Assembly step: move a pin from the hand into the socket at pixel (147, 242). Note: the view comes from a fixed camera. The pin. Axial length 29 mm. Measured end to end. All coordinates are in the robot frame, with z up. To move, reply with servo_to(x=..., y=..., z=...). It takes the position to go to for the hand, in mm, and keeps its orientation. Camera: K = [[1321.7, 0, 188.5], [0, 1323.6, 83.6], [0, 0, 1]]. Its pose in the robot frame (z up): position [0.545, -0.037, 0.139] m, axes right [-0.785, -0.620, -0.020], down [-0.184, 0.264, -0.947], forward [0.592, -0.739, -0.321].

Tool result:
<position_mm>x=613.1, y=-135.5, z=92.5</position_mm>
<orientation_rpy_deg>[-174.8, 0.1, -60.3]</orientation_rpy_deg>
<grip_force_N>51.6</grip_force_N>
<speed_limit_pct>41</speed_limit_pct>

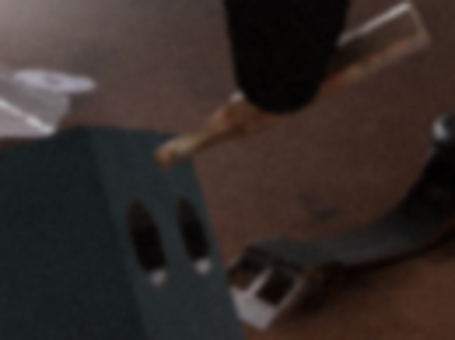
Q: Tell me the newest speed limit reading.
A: 41%
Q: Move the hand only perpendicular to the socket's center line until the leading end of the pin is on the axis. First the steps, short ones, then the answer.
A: Now at x=613.1, y=-135.5, z=92.5
Move by x=-2.6, y=-1.0, z=-7.1
x: 613.1 - 2.6 = 610.5
y: -135.5 - 1.0 = -136.5
z: 92.5 - 7.1 = 85.4
Answer: servo_to(x=610.5, y=-136.5, z=85.4)
